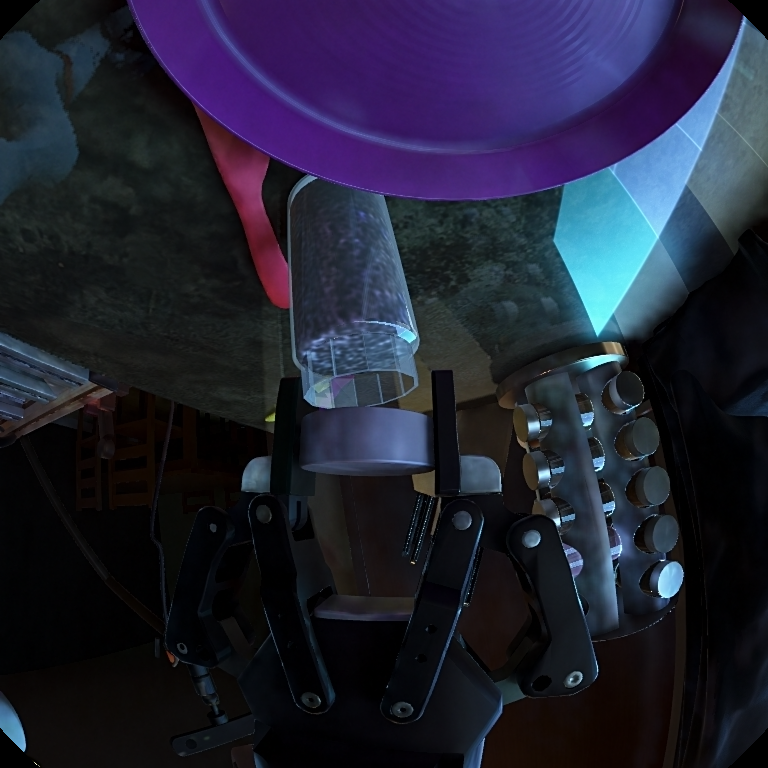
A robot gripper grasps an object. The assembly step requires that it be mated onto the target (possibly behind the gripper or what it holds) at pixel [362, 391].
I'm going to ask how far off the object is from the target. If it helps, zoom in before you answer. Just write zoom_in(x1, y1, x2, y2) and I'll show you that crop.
zoom_in(260, 300, 480, 520)
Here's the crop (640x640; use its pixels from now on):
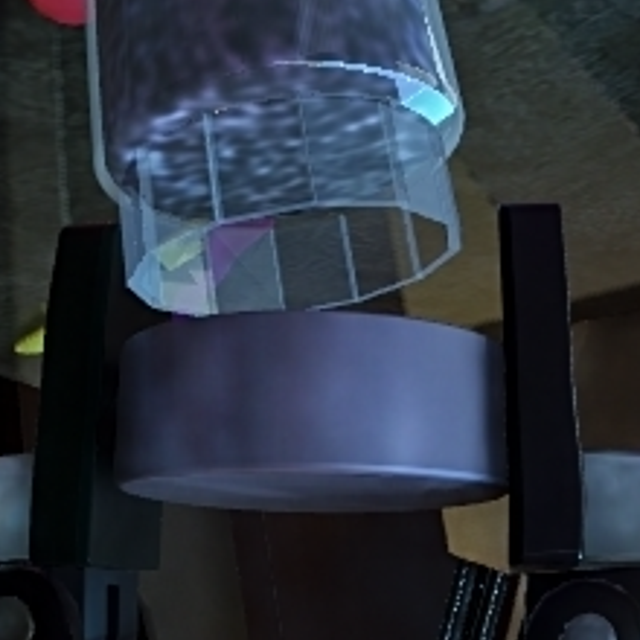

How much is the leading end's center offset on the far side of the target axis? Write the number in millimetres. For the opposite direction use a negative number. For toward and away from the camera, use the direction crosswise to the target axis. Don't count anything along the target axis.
5

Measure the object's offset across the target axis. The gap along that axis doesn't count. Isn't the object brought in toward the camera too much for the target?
No

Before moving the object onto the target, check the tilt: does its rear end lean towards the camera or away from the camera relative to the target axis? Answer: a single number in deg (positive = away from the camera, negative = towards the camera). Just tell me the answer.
0

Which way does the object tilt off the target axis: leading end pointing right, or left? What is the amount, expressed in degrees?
right, 10°

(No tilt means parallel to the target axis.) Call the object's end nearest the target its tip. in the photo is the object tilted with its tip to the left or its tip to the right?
right
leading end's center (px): (315, 361)
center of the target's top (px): (297, 267)
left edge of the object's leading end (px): (125, 358)
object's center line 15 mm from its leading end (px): (313, 496)
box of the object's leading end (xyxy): [121, 308, 509, 398]
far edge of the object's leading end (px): (321, 398)
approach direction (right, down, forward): [-0.16, -0.93, 0.33]
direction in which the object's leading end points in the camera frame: [0.01, -0.94, 0.34]
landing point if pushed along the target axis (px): (302, 280)
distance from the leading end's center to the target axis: 5 mm
